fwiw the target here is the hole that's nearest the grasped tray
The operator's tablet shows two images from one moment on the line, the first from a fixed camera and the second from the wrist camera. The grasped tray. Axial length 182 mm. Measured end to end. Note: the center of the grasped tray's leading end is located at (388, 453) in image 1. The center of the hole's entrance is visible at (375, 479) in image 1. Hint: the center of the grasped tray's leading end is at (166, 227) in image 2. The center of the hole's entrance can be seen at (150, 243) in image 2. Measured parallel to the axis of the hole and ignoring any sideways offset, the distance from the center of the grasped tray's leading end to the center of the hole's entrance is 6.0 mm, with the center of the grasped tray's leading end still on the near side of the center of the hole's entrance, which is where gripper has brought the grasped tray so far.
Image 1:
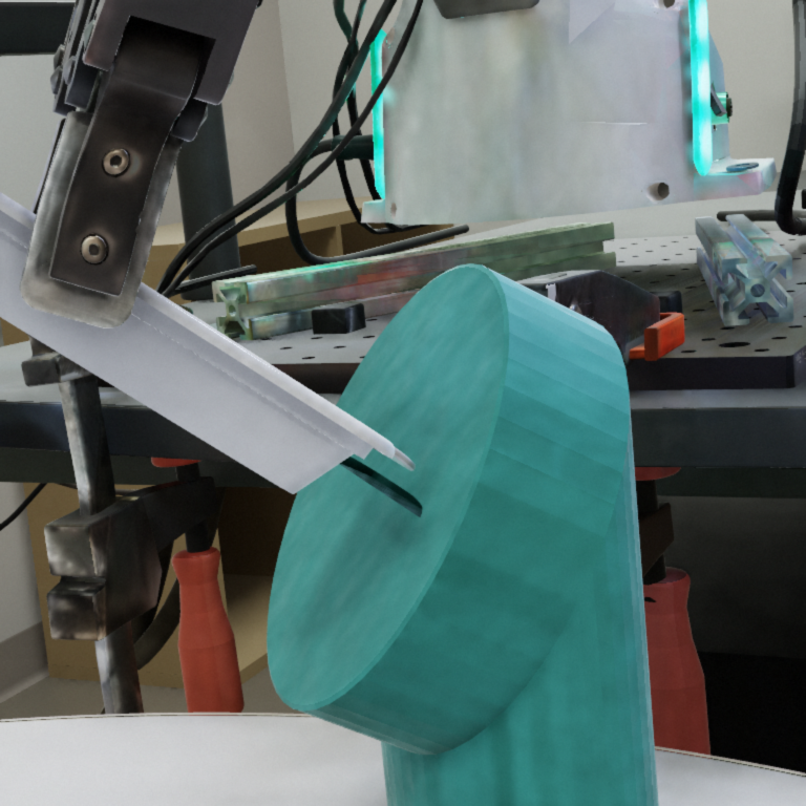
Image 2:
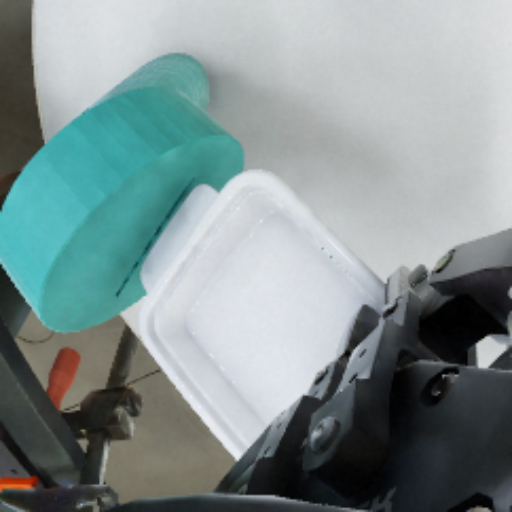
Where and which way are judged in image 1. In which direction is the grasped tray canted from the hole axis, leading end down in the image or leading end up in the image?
Down
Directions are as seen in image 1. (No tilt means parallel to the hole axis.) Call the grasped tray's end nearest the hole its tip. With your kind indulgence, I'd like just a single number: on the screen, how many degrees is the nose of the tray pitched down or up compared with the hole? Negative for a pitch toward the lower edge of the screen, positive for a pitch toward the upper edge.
-8°
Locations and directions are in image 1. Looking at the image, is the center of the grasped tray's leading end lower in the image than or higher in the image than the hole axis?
Higher
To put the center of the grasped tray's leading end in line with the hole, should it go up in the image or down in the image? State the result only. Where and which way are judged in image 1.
Down
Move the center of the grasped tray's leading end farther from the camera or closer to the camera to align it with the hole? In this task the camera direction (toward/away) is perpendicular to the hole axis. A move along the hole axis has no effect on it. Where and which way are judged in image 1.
Farther
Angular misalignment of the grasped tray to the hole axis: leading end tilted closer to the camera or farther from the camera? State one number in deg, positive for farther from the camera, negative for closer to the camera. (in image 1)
0
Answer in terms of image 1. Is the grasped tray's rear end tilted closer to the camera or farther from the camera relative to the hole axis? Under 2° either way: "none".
none
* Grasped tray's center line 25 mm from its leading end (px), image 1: (305, 400)
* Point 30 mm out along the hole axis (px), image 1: (271, 434)
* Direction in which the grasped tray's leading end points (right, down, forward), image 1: [0.79, 0.52, 0.32]
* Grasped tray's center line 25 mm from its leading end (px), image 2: (201, 270)
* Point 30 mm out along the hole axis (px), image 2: (194, 289)
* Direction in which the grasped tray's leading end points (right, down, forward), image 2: [-0.66, -0.66, 0.35]
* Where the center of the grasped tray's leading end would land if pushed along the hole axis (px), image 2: (157, 217)
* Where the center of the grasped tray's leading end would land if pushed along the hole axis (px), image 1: (409, 462)
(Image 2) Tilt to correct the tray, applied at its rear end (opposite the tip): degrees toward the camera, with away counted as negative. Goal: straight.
-7°
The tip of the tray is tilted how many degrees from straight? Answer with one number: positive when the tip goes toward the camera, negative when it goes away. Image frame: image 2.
-7°
